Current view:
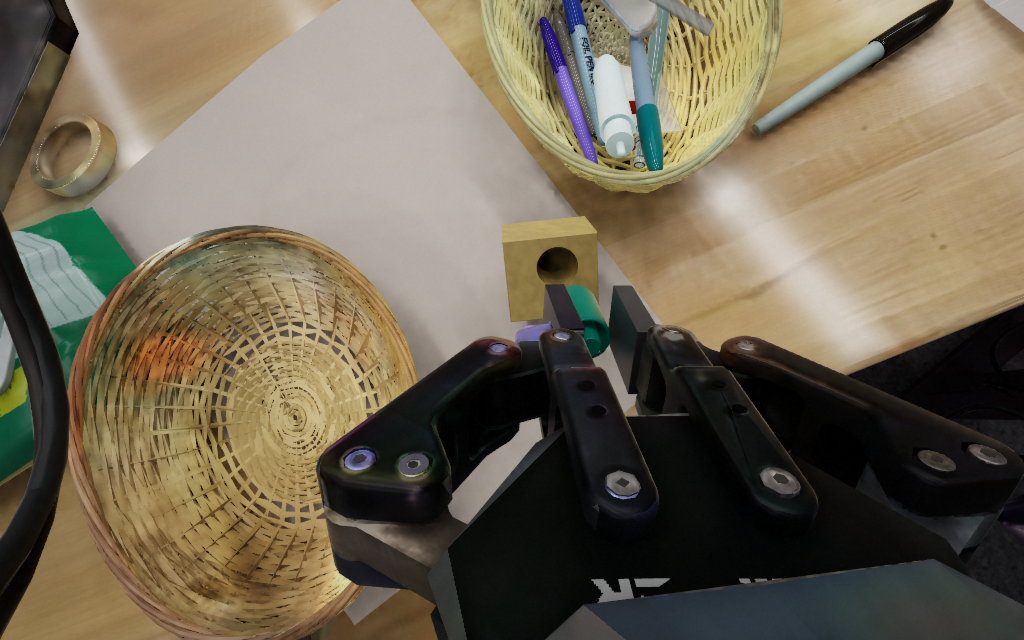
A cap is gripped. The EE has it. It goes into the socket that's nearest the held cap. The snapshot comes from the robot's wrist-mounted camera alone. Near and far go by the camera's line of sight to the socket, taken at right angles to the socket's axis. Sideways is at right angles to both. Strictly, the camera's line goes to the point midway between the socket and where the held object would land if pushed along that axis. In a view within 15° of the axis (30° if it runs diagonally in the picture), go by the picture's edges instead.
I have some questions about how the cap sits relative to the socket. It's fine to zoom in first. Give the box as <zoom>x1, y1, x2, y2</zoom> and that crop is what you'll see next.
<zoom>490, 210, 670, 390</zoom>
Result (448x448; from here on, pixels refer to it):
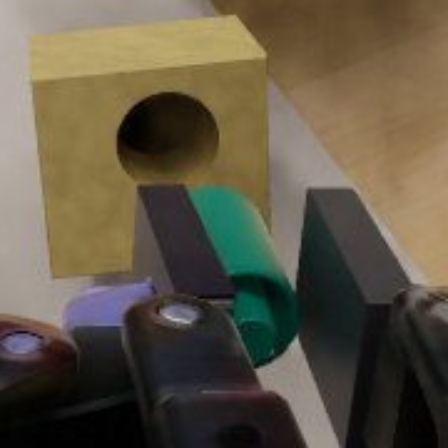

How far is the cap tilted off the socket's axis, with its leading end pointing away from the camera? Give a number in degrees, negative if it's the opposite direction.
0

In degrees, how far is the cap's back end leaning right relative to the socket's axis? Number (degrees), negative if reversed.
+1

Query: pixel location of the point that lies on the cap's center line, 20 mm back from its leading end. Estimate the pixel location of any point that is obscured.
(230, 292)

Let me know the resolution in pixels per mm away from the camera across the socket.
5.0

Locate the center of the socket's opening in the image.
(167, 142)

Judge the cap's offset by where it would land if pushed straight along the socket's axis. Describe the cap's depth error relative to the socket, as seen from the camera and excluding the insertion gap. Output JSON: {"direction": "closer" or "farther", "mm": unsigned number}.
{"direction": "farther", "mm": 6.2}

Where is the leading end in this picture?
(208, 240)

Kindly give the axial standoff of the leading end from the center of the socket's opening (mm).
34.9

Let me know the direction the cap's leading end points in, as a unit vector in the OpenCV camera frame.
[-0.04, -0.41, 0.91]

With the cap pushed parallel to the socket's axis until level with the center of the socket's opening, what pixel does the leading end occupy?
(181, 169)

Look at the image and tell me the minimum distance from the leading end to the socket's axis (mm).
6.2
